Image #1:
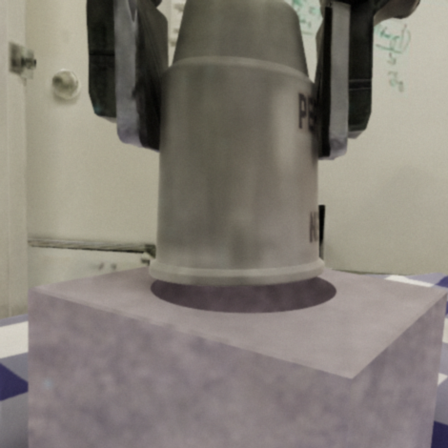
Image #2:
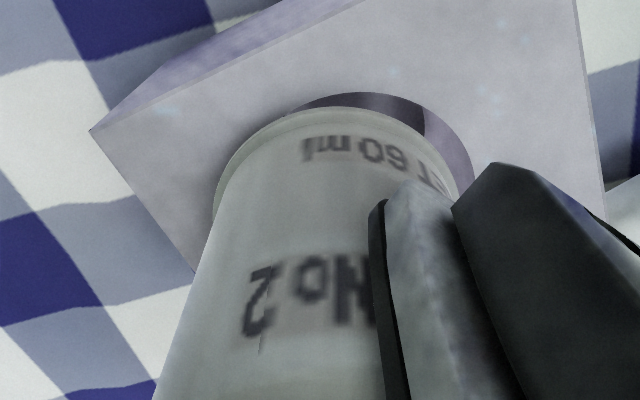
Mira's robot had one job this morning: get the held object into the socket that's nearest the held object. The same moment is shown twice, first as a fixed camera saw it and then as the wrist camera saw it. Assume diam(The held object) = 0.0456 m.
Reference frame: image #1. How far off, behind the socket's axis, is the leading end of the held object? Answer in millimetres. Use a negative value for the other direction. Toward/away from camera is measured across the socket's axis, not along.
3.5
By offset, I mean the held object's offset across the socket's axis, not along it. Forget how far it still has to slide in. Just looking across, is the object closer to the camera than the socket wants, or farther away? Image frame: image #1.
farther away
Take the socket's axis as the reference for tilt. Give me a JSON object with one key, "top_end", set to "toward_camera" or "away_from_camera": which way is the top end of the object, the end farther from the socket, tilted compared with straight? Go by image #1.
{"top_end": "away_from_camera"}
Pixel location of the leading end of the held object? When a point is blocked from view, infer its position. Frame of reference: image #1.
x=241, y=270
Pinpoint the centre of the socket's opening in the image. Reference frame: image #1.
x=248, y=285
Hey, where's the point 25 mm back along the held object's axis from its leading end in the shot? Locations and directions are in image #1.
x=242, y=179
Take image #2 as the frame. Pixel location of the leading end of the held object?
x=335, y=222
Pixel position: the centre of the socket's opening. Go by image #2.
x=354, y=212
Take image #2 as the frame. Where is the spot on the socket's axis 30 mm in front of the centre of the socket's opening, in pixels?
x=381, y=322
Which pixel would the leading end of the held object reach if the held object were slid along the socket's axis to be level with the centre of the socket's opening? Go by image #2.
x=334, y=213
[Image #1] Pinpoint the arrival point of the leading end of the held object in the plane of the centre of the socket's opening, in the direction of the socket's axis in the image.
x=240, y=282
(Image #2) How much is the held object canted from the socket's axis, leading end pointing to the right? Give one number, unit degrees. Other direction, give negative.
4
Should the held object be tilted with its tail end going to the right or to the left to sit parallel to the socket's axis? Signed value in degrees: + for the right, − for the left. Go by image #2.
4
